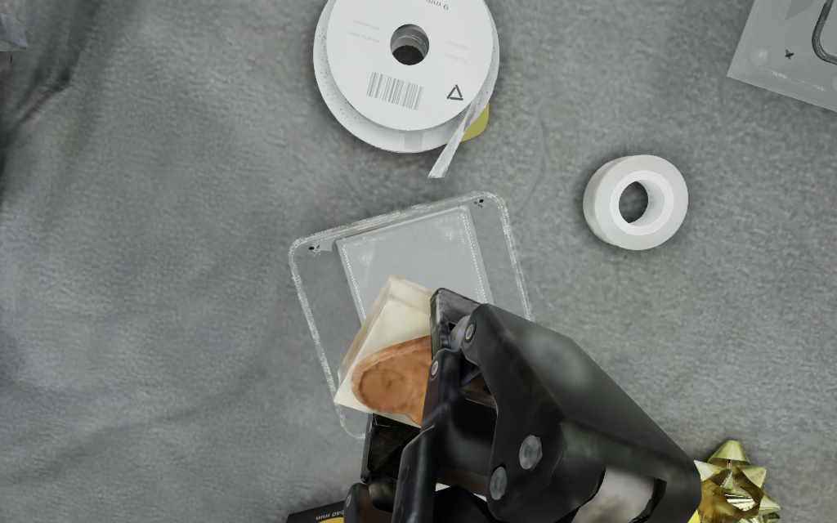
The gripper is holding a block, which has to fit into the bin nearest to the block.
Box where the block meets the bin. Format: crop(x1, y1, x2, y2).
crop(220, 33, 710, 523)
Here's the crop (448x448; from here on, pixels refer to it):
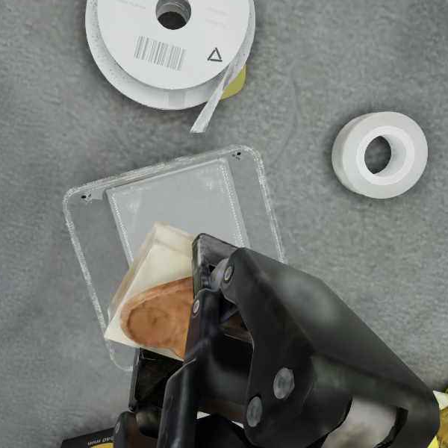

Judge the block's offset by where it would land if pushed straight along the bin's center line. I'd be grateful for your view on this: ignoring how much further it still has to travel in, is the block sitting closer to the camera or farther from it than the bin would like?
farther

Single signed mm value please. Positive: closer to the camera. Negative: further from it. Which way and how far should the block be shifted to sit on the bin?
1.1

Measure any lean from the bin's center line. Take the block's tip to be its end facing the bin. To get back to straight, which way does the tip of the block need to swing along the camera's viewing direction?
Away from the camera

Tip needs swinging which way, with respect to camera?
Away from the camera.

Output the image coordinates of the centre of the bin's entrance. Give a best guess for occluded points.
(183, 262)

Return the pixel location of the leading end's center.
(184, 286)

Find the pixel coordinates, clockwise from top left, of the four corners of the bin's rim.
(64, 197), (250, 145), (295, 323), (120, 370)

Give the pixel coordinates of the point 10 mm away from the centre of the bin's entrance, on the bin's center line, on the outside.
(183, 268)

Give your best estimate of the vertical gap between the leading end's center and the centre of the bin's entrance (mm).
32.7

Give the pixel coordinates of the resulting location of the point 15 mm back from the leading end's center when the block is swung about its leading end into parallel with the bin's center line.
(184, 298)

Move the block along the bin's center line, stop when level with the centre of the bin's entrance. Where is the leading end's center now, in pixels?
(182, 264)

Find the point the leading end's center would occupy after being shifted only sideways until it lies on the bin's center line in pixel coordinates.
(184, 283)
